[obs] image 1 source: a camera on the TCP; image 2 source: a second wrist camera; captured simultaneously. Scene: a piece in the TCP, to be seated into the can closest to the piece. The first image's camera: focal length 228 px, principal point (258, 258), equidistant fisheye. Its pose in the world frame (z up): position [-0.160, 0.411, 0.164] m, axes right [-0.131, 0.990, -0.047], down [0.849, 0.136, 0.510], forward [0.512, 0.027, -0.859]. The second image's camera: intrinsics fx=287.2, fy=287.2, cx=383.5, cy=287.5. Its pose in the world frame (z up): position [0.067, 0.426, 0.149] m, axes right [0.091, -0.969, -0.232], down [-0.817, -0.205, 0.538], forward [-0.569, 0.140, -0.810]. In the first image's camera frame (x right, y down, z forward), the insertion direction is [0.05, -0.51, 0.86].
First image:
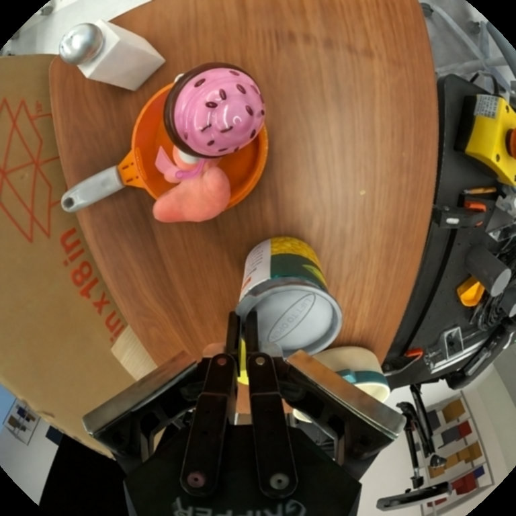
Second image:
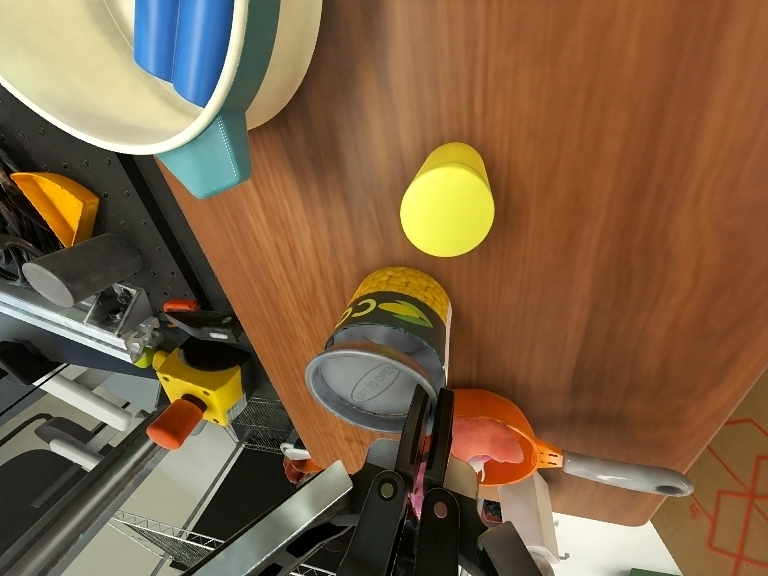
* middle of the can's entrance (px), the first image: (285, 313)
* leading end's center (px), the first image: (290, 319)
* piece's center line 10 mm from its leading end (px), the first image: (291, 329)
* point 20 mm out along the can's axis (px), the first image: (287, 336)
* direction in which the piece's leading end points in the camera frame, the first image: [0.04, -0.42, 0.91]
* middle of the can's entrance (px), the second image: (382, 371)
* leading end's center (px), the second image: (374, 380)
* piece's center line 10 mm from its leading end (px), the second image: (369, 399)
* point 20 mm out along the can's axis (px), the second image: (372, 405)
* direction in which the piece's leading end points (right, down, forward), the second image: [0.23, -0.62, 0.75]
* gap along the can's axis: 5.9 mm
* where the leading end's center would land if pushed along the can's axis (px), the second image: (377, 371)
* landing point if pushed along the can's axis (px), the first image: (289, 313)
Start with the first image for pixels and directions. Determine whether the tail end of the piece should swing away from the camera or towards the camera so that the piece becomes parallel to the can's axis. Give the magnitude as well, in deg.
6° away
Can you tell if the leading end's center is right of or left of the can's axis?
right
